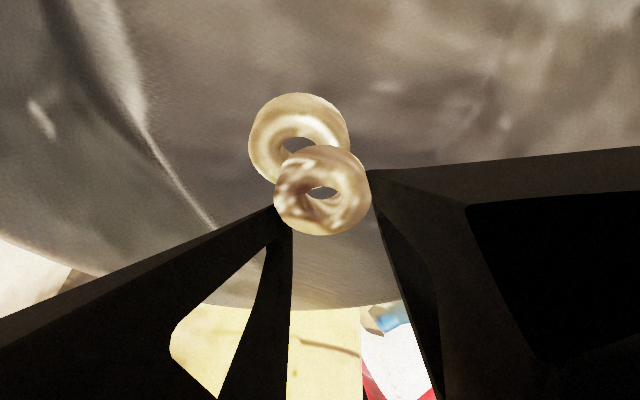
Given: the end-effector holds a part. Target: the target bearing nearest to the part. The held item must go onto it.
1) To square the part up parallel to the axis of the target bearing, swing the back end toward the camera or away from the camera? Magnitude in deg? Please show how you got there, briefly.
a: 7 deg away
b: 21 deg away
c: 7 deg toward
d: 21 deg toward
Leading end at (321, 185)
10 mm back along its center line: (322, 202)
If it were straight, that would be at (322, 205)
The difference has a component of 2.5 px toward the camera
At about 1.91 px/mm, that's 2.5 / 1.91 = 1.3 mm
Its back end leans asin(1.3 / 10) = 7° that way, so its leading end points away from the camera
So: a

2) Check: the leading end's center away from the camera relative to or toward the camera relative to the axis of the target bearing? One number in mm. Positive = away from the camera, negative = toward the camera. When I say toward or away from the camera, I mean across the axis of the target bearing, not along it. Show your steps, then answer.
Leading end at (321, 185), target bearing at (299, 154)
Gap along the axis ≈ 12.0 mm
Pushed straight on, it lands at (321, 165)
Its miss has a component of 10.8 px away from the camera
Scale that way ≈ 1.98 px/mm
Offset = 10.8 / 1.98 = 5.5 mm
So: 5.5

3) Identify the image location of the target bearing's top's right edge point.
(350, 155)

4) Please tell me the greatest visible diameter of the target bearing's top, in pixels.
103 px

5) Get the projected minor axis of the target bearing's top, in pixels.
84 px

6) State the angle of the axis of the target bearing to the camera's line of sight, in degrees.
37 deg

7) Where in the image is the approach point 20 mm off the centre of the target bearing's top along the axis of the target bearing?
(297, 190)

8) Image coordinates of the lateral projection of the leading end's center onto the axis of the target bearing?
(298, 174)

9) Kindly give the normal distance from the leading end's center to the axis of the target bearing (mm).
10.2 mm
